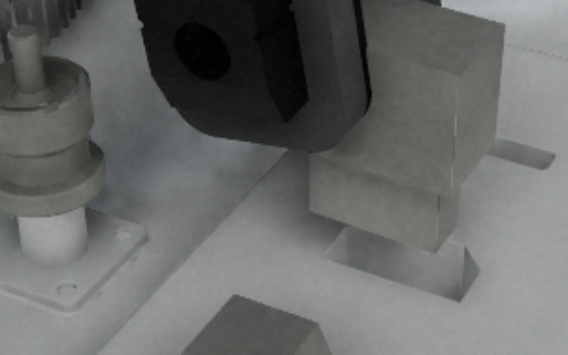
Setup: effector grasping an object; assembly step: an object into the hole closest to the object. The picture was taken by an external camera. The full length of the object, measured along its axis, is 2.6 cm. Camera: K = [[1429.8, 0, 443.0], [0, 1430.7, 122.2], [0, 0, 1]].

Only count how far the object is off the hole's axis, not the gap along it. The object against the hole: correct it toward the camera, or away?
away

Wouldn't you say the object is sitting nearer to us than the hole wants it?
Yes

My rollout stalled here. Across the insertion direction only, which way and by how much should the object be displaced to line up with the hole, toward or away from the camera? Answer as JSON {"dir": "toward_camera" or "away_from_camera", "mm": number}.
{"dir": "away_from_camera", "mm": 3}

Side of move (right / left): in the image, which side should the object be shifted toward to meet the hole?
Right

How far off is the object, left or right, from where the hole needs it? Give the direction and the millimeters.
3 mm left
